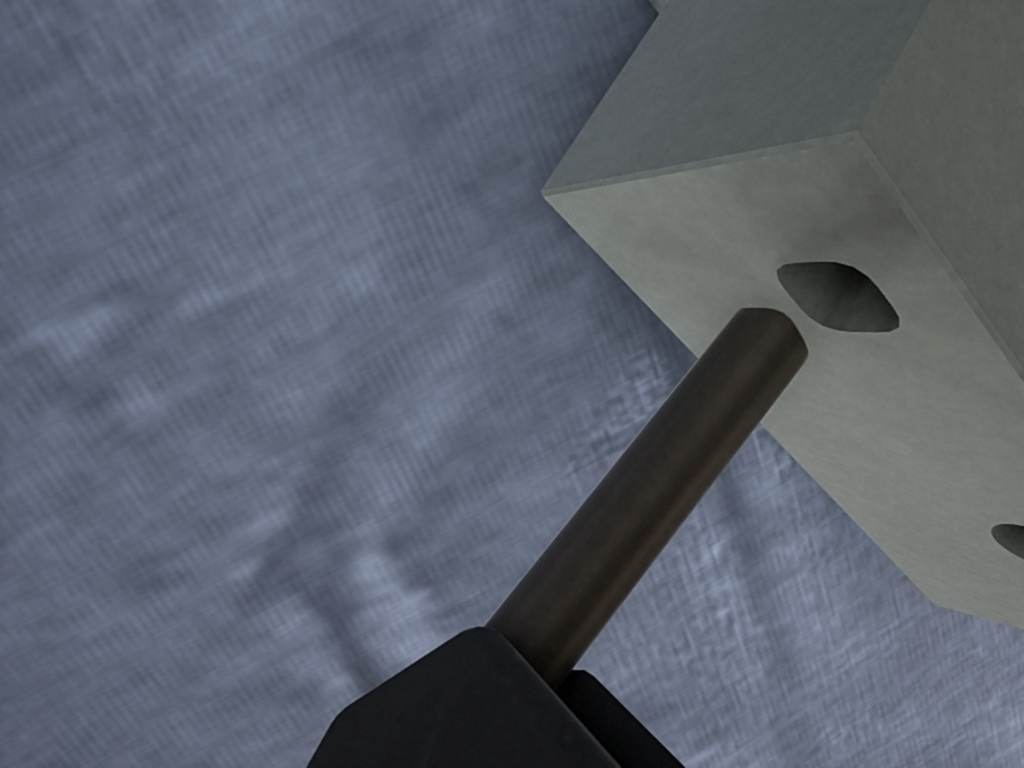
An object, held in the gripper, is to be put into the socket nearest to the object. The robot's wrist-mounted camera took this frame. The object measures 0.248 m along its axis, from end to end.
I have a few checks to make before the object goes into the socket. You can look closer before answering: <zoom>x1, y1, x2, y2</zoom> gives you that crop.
<zoom>584, 120, 1024, 560</zoom>
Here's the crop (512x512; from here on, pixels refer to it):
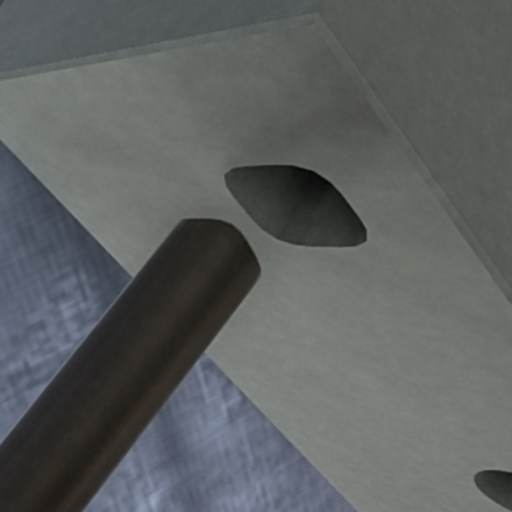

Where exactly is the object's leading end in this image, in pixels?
(223, 243)

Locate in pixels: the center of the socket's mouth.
(294, 207)

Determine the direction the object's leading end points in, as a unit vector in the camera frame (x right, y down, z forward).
[0.63, -0.71, 0.32]

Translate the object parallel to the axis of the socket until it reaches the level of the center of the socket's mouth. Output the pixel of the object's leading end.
(255, 186)

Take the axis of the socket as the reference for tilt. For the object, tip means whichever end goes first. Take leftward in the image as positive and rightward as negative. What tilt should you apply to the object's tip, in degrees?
8°

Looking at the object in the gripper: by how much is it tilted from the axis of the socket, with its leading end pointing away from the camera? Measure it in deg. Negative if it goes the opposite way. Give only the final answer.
5

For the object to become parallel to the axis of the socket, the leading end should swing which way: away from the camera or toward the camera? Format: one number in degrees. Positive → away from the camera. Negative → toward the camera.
-5
